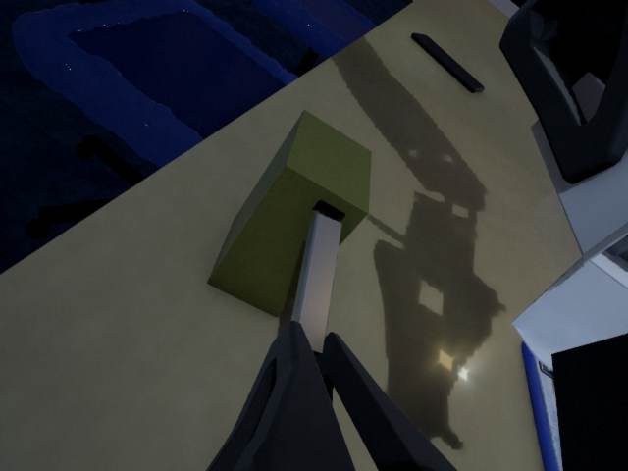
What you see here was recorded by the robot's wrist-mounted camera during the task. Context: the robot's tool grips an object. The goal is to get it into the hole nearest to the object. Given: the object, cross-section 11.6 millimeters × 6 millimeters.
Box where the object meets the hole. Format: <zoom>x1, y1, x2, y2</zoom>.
<zoom>270, 200, 410, 340</zoom>
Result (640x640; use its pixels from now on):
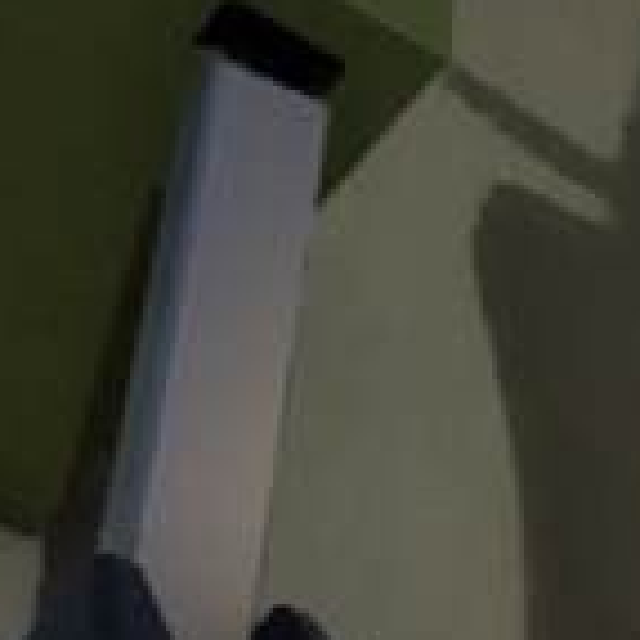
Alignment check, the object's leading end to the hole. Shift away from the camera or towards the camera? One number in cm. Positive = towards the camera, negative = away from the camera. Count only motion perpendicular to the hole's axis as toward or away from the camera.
0.0
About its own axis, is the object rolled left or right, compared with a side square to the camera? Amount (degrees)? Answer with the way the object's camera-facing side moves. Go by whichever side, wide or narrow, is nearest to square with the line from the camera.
right, 23°
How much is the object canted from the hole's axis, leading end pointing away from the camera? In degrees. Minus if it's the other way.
-20
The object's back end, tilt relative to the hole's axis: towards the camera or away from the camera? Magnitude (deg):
away, 20°
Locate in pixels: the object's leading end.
x=259, y=97
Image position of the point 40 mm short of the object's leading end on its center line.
x=187, y=529
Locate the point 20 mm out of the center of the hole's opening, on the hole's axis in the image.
x=244, y=198
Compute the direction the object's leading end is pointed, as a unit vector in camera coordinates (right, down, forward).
[0.15, -0.84, 0.52]
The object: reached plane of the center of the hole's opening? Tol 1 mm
no
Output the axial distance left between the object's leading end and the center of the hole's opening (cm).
0.6 cm
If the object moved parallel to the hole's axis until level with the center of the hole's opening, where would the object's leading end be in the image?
x=266, y=55
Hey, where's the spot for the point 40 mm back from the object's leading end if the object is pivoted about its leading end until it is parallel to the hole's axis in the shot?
x=206, y=425
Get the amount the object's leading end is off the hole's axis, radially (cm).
0.0 cm
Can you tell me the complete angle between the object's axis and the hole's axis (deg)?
20°
